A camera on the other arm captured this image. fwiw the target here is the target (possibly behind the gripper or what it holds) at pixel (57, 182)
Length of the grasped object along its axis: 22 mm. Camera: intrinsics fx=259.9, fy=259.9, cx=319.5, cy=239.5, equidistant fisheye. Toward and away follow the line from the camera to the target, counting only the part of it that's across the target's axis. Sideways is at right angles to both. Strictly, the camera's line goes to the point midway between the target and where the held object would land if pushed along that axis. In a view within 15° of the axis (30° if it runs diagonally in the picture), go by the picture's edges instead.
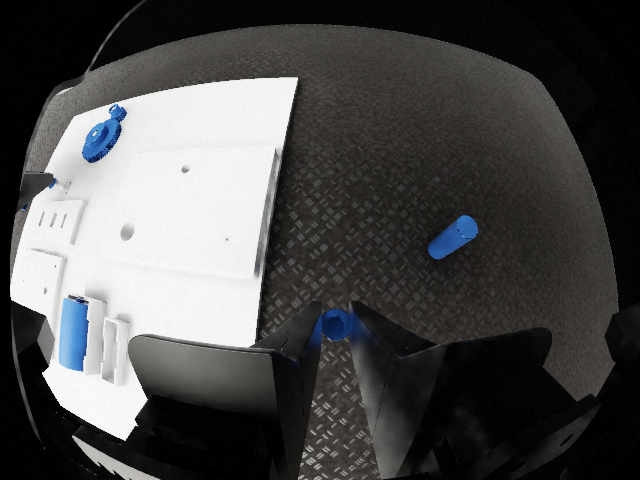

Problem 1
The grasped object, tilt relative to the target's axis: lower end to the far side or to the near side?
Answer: near side
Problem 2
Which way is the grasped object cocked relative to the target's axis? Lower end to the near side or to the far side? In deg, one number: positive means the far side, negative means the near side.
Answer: -9
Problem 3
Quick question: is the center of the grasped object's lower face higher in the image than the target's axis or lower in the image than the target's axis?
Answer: lower
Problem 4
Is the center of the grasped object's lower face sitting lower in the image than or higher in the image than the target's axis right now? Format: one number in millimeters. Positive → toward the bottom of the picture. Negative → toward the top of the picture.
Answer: 4.5
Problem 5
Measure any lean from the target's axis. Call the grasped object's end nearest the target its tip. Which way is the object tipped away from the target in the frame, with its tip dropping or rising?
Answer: dropping
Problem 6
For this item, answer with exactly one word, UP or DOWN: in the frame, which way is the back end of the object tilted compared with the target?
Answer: UP
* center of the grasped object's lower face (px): (53, 184)
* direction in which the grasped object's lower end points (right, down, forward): [0.10, 0.49, 0.87]
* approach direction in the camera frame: [0.01, 0.32, 0.95]
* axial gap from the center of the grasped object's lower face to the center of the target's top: 4.1 mm
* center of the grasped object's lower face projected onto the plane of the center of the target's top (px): (55, 185)
